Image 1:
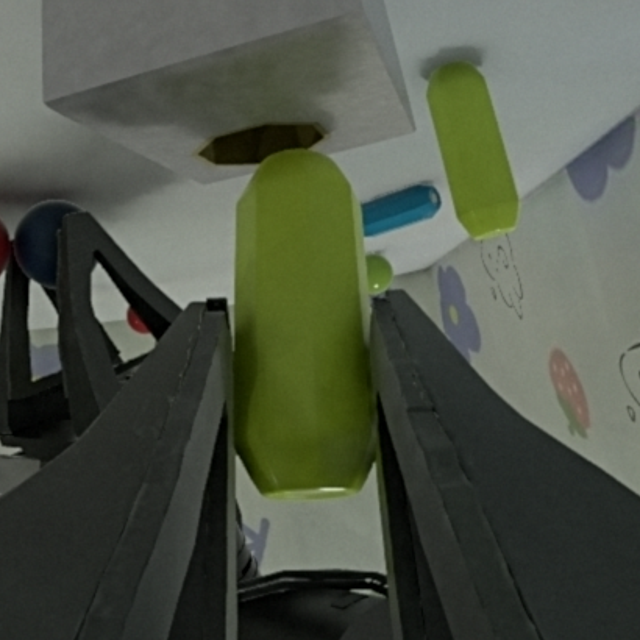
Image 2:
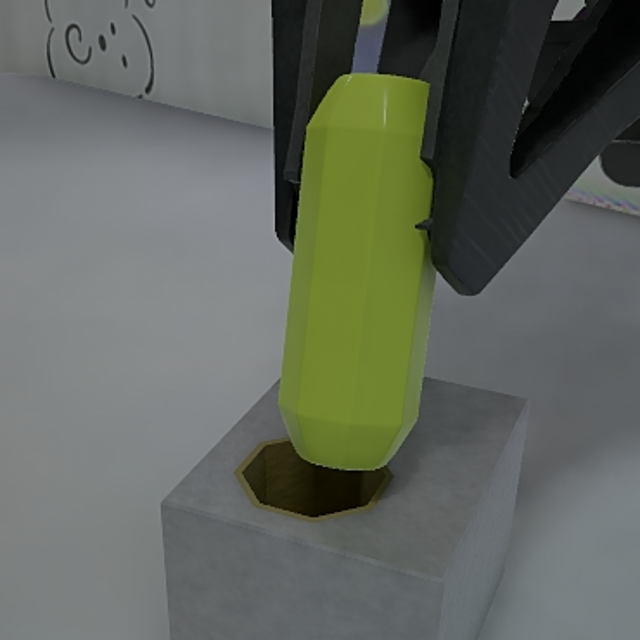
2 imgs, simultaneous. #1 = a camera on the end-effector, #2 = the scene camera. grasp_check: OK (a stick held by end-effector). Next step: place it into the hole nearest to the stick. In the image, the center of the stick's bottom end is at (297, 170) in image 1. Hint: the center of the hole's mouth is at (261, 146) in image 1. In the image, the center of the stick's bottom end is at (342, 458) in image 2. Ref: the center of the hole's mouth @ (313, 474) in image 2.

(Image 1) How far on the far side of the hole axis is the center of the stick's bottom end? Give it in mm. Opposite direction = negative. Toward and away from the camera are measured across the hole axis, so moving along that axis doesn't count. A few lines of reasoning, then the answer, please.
Image 1: leading end at (297, 170), hole at (261, 146)
Image 2: leading end at (342, 458), hole at (313, 474)
Let g be the gap along the axis, d the offset away from image 1's camera, and s the offset to the right in image 1
s ≈ 5.2 mm
In image 1 it looks 4.9 mm out along the axis: 0.96 g + 0.3 d - 0.01 s = 4.9
In image 2 it looks 2.3 mm out along the axis: 0.83 g - 0.45 d - 0.34 s = 2.3
Solving: g = 5.1 mm, d = 0.3 mm
=> 0.3
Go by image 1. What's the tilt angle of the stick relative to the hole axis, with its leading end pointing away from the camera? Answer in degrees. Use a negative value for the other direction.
19
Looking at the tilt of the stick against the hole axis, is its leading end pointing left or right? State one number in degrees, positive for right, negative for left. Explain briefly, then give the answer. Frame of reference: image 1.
Leading end at (297, 170)
50 mm back along its center line: (310, 480)
If it were straight, that would be at (357, 471)
The difference has a component of 47.2 px left
At about 7.02 px/mm, that's 47.2 / 7.02 = 6.7 mm
Its back end leans asin(6.7 / 50) = 8° that way, so its leading end points right
=> 8
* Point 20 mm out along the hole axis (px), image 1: (282, 264)
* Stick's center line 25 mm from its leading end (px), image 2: (362, 285)
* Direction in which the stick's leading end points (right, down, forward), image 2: [-0.11, 0.98, 0.19]
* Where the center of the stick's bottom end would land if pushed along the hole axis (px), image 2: (340, 487)
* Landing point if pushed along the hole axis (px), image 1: (292, 141)
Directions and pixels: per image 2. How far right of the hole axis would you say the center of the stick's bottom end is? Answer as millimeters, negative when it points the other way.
4.1
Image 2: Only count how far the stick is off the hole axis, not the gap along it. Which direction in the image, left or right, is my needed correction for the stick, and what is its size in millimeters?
Left, 4.1 mm
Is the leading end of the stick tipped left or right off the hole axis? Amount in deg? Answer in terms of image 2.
4° left
